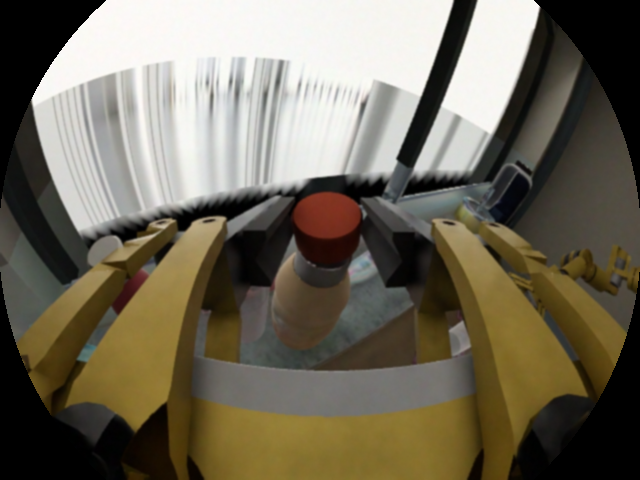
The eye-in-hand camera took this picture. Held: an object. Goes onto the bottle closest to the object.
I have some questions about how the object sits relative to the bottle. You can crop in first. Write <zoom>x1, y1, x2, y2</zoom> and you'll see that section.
<zoom>280, 180, 380, 280</zoom>
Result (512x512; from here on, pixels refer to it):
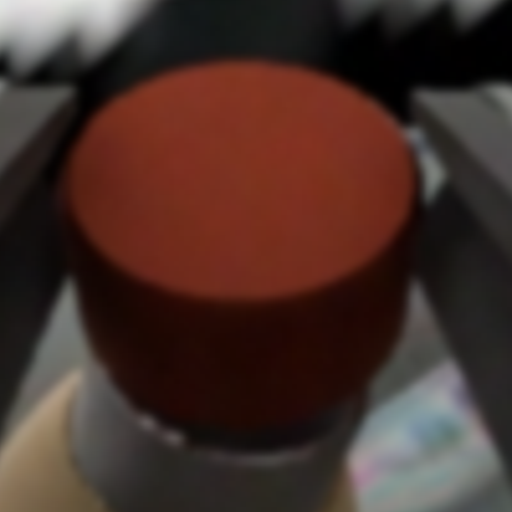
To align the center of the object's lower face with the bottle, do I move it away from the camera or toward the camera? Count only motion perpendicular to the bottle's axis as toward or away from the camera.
toward
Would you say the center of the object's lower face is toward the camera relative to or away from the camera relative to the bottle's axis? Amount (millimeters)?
away, 4 mm
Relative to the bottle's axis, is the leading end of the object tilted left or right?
right
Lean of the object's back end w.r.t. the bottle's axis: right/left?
left
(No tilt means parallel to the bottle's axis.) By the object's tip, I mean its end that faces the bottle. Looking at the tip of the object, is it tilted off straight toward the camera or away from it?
Away
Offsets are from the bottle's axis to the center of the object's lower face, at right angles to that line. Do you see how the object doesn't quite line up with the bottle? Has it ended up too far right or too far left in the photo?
It's ended up too far left.
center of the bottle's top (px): (235, 350)
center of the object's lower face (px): (243, 289)
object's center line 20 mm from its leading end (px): (241, 167)
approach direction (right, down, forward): [-0.21, 0.69, 0.69]
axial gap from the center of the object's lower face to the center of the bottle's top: 6 mm
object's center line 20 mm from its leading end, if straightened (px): (285, 161)
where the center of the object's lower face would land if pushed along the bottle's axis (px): (231, 325)
